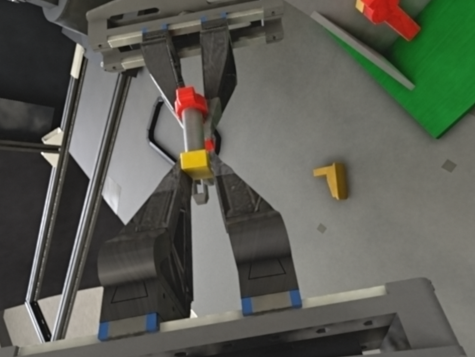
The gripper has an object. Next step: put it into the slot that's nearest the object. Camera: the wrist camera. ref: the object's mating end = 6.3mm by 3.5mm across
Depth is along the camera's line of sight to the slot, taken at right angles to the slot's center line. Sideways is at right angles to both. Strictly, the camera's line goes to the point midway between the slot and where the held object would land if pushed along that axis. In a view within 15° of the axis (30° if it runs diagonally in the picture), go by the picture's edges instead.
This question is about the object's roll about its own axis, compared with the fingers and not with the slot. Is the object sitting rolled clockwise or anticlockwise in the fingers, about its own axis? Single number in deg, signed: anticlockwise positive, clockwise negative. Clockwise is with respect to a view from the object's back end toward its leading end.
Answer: -3

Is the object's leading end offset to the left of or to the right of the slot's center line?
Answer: Right

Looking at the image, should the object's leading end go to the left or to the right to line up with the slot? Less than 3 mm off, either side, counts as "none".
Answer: Left

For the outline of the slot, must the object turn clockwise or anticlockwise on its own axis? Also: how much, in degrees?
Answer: Anticlockwise, 2°

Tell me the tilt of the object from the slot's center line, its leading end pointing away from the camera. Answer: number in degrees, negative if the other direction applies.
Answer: 11

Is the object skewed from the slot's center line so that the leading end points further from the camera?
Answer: Yes

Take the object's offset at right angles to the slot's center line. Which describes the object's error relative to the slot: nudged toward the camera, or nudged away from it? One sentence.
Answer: It's nudged toward the camera.

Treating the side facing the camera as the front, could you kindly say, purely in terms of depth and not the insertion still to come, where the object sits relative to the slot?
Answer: In front of it

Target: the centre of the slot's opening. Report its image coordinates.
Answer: (197, 185)

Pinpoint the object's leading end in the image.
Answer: (211, 182)

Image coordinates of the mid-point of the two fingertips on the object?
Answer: (200, 166)

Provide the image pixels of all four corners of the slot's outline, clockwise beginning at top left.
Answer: (193, 178), (200, 177), (202, 192), (194, 193)

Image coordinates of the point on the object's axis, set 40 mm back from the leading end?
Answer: (197, 163)

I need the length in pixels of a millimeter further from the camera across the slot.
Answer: 1.5

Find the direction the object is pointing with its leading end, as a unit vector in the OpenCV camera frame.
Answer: [0.07, 0.18, 0.98]

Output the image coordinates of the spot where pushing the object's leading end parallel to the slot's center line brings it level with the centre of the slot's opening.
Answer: (212, 184)
